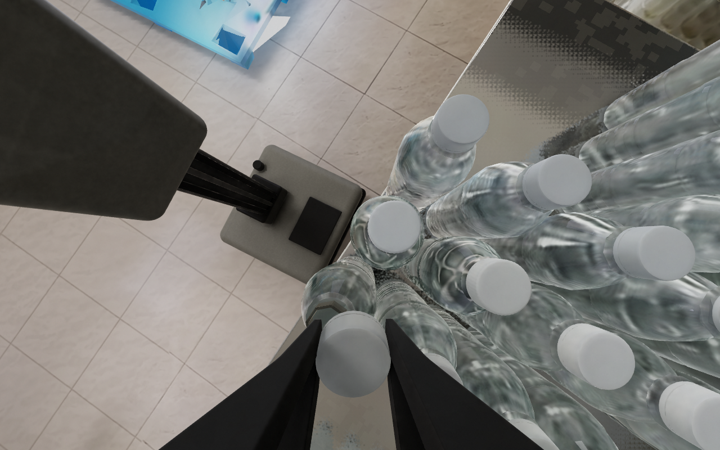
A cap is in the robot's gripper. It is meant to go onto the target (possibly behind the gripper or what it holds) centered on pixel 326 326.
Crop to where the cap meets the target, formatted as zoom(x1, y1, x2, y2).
zoom(260, 250, 440, 430)
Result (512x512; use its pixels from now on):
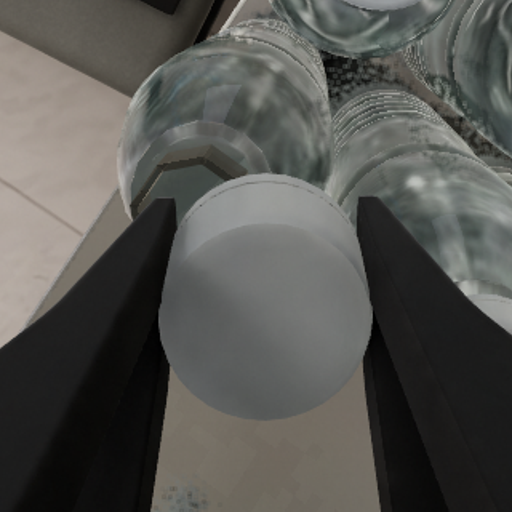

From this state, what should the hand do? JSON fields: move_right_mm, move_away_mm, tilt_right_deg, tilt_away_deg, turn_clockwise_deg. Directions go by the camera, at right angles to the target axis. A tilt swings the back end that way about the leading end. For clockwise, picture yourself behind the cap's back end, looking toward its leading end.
{"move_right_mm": -14.1, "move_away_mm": 7.0, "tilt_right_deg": -7, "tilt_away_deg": -9, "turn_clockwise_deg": 0}

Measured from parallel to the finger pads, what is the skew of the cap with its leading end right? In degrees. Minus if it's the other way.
-1

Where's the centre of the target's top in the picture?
[190, 219]

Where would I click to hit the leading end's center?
[265, 263]

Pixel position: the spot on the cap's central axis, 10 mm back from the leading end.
[265, 305]

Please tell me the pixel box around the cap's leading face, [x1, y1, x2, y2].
[169, 172, 360, 352]

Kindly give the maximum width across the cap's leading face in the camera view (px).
192 px

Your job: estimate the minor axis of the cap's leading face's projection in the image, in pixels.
180 px

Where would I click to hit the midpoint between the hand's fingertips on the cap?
[267, 229]

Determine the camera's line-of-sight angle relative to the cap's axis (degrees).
31 degrees

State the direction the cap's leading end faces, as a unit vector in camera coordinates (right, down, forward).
[-0.03, -0.10, 0.99]

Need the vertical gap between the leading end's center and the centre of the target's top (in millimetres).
27 mm

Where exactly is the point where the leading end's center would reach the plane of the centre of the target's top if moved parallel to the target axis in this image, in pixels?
[274, 209]
